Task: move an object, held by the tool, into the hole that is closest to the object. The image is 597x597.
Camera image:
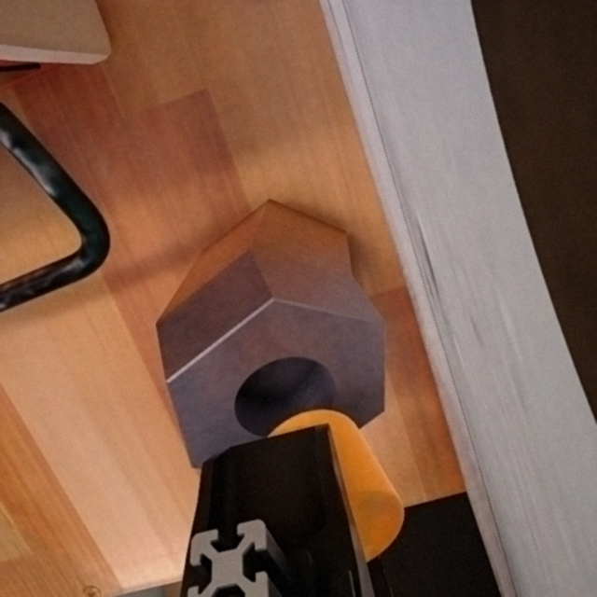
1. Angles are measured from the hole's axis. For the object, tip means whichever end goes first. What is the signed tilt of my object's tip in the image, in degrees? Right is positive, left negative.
-3°
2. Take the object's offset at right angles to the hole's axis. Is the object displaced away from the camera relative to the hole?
Yes
